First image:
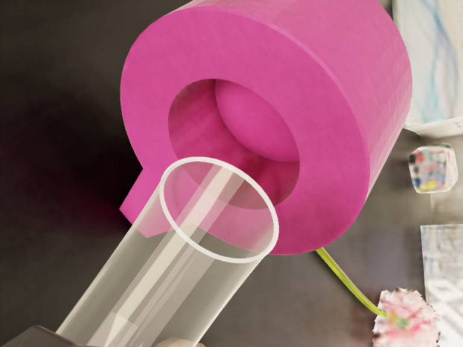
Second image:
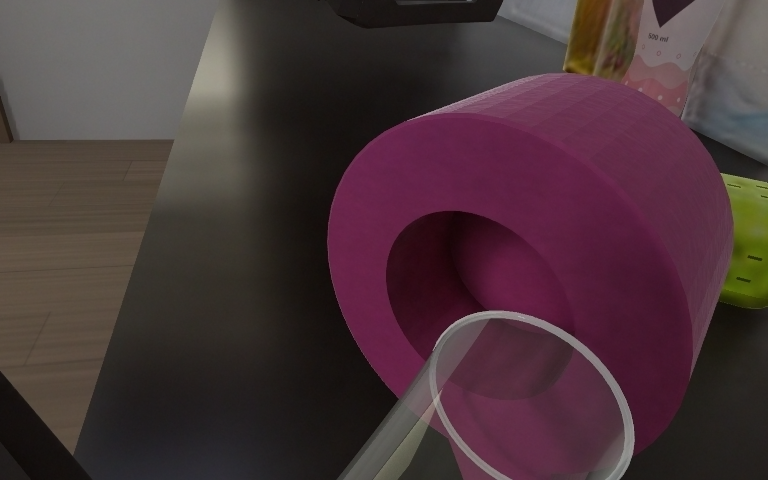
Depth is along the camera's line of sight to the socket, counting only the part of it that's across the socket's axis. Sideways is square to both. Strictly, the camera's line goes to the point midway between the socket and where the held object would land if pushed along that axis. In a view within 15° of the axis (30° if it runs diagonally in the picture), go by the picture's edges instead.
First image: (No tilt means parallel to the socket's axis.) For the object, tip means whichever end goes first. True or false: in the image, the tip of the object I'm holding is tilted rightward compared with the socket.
False
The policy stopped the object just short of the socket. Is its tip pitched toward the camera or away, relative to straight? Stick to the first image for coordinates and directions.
Its tip is pitched away from the camera.
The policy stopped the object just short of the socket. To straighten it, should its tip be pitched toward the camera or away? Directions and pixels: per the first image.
Its tip should be pitched toward the camera.
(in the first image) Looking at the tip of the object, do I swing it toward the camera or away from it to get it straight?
Toward
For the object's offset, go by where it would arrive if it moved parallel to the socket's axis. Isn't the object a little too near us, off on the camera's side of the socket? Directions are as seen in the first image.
No
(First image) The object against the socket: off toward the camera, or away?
away
